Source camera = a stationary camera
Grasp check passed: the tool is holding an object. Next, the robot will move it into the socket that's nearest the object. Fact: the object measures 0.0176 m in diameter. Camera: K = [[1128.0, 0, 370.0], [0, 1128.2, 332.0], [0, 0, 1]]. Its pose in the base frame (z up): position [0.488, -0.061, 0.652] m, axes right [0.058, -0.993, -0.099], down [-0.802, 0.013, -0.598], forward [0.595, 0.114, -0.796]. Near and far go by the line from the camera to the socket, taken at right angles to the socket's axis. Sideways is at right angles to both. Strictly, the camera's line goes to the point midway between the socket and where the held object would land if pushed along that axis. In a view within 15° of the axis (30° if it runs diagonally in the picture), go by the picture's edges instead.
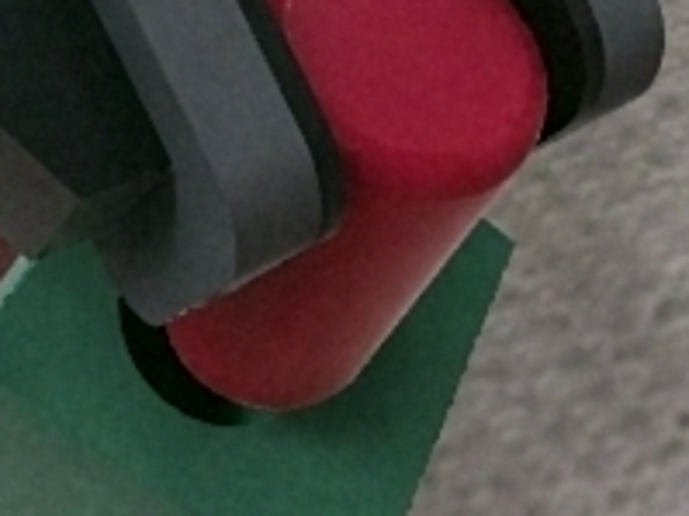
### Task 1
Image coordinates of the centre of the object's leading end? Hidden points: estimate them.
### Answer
(266, 314)

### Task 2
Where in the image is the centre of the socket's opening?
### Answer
(224, 319)

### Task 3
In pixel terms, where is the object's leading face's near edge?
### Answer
(185, 375)

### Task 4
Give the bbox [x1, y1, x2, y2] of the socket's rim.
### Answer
[119, 218, 318, 426]

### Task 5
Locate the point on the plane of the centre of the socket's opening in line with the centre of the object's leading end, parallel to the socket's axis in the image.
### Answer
(238, 333)

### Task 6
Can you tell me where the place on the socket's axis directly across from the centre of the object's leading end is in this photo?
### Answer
(251, 300)

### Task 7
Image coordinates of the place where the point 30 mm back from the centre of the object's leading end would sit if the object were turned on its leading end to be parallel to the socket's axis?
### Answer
(497, 158)

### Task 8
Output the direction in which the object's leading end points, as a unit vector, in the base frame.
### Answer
[0.16, 0.41, -0.90]

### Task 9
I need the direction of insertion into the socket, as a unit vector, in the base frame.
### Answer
[0.20, 0.62, -0.76]

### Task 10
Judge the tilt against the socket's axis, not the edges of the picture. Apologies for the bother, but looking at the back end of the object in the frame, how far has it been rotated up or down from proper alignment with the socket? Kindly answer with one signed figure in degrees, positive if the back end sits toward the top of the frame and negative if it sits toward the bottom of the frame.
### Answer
+13°

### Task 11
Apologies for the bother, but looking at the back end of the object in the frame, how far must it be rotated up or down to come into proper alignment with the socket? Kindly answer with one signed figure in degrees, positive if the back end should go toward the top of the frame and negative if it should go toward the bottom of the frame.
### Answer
-13°

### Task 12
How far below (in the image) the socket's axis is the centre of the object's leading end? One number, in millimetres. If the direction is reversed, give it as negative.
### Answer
1.6

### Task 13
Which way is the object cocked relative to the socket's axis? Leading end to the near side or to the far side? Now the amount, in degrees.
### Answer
far side, 7 deg

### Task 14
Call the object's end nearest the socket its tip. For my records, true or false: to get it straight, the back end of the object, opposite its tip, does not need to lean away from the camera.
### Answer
False

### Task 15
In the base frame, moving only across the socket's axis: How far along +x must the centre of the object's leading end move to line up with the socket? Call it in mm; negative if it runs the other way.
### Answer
0.6
